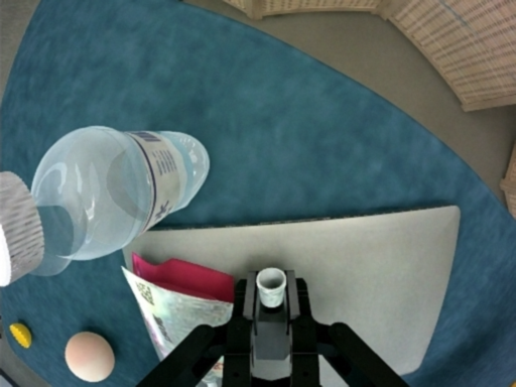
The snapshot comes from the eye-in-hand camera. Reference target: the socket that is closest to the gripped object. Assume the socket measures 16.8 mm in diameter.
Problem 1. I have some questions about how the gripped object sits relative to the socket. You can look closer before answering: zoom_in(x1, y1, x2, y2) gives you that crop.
zoom_in(200, 220, 310, 330)
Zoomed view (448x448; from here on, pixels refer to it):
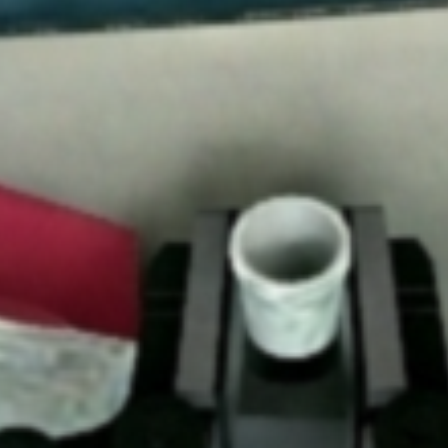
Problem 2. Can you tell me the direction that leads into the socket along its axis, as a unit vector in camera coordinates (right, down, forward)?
[0.03, 0.98, 0.20]
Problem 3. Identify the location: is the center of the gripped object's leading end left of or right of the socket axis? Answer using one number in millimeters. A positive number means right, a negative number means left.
0.3
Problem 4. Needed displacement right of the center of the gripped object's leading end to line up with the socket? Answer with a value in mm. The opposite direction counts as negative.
-0.3
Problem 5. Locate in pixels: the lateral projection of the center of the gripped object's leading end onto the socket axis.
[290, 304]
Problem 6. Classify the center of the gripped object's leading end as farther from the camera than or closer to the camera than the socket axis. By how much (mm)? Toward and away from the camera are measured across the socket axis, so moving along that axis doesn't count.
Closer, 5.4 mm
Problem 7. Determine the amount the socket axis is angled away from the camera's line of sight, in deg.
53°
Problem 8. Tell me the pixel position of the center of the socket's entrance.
[291, 353]
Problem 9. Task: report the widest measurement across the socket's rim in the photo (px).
101 px
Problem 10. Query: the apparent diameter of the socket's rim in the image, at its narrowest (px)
59 px
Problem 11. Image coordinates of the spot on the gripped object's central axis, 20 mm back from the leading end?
[290, 248]
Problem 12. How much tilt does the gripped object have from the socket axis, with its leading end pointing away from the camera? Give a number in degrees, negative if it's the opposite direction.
22
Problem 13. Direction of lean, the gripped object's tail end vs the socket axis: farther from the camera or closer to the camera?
Closer
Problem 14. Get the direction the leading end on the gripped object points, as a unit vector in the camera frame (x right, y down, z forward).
[0.06, 0.83, 0.55]
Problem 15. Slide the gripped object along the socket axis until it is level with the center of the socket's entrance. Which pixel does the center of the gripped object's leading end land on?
[293, 373]
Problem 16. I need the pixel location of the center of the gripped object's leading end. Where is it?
[292, 323]
